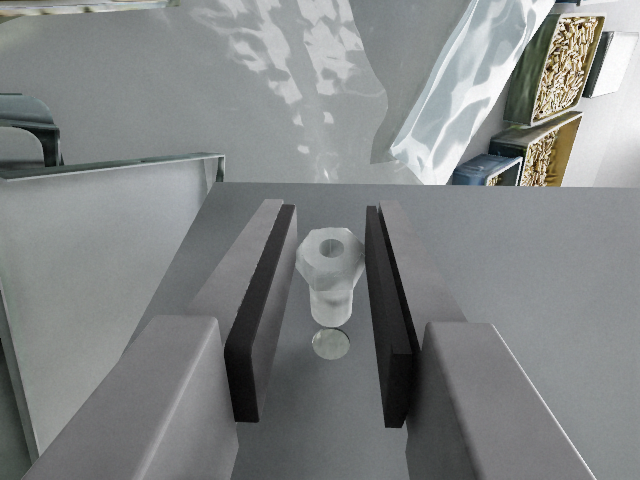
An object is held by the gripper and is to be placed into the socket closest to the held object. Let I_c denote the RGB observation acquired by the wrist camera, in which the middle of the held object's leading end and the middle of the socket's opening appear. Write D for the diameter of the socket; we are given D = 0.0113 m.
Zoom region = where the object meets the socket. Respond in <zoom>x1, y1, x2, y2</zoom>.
<zoom>250, 200, 450, 400</zoom>
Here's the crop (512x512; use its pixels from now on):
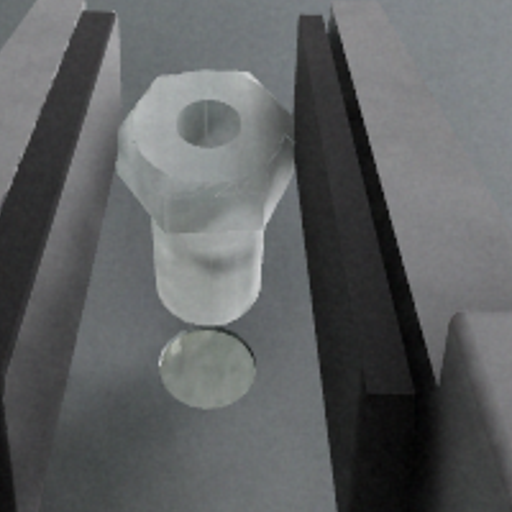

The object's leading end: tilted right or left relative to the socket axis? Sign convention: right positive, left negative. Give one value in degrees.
0

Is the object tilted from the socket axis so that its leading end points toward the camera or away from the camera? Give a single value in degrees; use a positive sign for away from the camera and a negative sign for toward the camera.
6

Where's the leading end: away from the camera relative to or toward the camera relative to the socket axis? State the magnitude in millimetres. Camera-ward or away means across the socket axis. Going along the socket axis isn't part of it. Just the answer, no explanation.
Toward, 0.2 mm

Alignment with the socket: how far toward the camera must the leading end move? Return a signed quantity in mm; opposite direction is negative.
-0.2

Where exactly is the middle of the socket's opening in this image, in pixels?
(207, 365)

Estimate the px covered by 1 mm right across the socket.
8.5

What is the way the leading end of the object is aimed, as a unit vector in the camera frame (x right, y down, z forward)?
[0.02, 0.70, 0.71]

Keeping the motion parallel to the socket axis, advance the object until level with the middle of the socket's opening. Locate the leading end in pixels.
(207, 367)

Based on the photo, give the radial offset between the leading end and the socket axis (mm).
0.2 mm
